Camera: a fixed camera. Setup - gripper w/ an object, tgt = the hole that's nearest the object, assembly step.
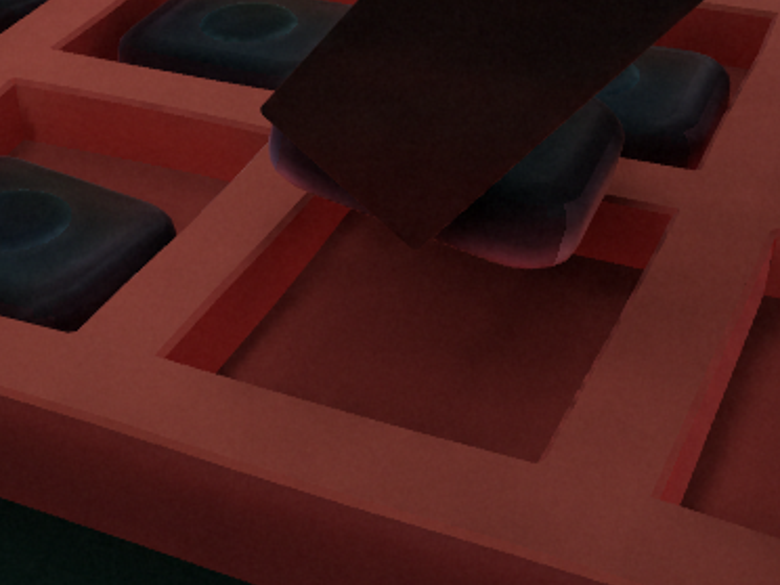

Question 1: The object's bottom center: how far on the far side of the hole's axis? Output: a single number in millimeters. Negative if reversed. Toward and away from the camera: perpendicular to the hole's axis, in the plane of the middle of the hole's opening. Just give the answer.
+15.9

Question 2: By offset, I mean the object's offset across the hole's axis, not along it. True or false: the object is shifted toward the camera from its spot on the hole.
False

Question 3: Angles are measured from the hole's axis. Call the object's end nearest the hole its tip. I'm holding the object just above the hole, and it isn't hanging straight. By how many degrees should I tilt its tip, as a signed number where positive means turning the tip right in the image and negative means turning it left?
10.9°

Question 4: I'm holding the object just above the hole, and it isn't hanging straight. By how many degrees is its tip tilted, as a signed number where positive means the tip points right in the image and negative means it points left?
-10.9°

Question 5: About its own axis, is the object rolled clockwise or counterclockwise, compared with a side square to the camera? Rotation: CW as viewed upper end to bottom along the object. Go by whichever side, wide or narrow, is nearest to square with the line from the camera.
Clockwise

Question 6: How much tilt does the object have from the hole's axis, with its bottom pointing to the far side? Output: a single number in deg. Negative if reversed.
+3.9
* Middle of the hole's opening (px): (432, 280)
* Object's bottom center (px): (438, 169)
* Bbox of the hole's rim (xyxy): [161, 145, 678, 465]
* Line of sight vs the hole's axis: 56.6°
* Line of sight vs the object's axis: 57.2°
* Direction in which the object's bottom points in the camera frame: [-0.09, 0.82, 0.56]

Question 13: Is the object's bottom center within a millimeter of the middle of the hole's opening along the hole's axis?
No
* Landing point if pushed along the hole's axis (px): (437, 224)
